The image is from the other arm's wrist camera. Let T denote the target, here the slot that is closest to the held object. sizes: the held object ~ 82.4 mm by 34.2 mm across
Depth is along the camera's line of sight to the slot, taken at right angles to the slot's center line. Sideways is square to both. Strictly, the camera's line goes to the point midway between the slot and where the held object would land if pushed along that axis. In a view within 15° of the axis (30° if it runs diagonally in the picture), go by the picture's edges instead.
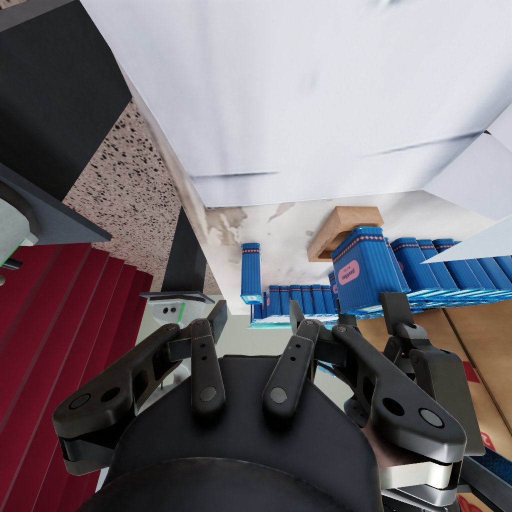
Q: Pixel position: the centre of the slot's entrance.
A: x=338, y=246

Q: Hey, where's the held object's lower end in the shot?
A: x=352, y=243

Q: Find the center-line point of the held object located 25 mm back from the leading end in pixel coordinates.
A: x=356, y=259

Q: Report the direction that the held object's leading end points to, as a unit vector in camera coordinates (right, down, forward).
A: [0.05, -0.90, 0.43]

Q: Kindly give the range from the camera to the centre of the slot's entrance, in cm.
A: 28.3 cm

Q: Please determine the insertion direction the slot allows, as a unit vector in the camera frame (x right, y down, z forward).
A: [-0.02, -0.90, 0.44]

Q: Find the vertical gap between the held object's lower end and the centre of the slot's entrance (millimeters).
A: 4.5

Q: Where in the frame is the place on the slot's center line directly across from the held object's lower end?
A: x=339, y=249

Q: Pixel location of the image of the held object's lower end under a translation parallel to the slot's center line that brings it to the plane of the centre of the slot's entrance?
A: x=351, y=240

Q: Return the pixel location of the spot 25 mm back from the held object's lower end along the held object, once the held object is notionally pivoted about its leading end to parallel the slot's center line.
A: x=357, y=259

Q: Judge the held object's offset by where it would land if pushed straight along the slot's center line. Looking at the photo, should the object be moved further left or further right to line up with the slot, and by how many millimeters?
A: Further left, 18.5 mm

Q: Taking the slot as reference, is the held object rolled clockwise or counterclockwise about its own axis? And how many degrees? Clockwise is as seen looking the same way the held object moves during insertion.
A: 2° counterclockwise

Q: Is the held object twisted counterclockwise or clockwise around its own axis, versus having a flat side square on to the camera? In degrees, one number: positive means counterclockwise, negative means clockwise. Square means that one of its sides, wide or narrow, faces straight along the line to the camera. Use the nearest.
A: -34

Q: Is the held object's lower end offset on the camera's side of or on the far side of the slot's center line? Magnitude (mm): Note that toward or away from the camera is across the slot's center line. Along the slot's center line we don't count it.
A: Hard to tell from this view: probably between 19.0 mm to the camera's side and 4.0 mm to the camera's side. I'd look again from closer, or from another side.

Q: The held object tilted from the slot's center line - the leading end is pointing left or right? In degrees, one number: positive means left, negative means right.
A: -3
